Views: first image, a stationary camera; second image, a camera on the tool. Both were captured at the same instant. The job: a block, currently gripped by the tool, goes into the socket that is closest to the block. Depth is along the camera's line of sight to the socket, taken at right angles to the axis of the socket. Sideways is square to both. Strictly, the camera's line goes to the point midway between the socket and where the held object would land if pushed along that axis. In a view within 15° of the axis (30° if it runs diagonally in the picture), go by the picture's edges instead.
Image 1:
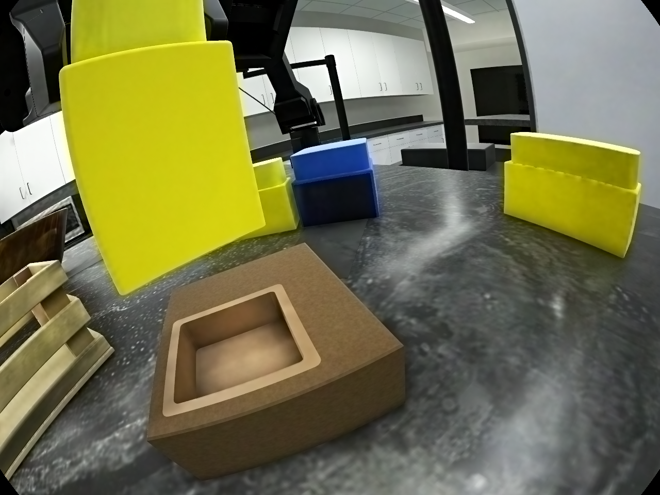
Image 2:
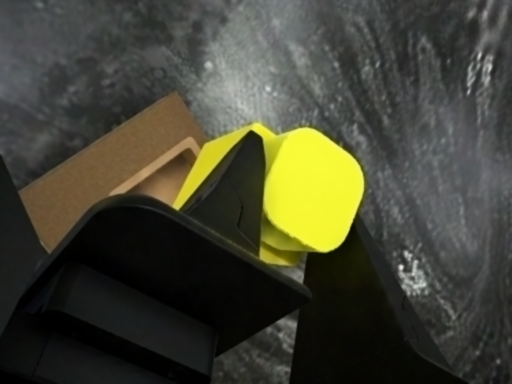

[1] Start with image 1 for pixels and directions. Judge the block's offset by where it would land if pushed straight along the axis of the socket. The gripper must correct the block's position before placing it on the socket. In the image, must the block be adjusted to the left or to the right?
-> To the right

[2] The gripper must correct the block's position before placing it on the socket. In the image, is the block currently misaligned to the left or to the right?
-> To the left

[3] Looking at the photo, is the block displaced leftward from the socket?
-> Yes

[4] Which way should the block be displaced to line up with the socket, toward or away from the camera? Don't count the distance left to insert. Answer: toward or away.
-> away

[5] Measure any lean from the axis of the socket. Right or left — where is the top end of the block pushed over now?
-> It is pushed over to the right.

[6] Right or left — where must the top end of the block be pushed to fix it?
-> It must be pushed to the left.

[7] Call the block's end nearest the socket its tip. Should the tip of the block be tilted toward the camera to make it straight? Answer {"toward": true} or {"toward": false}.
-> {"toward": true}

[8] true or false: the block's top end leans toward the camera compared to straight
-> true
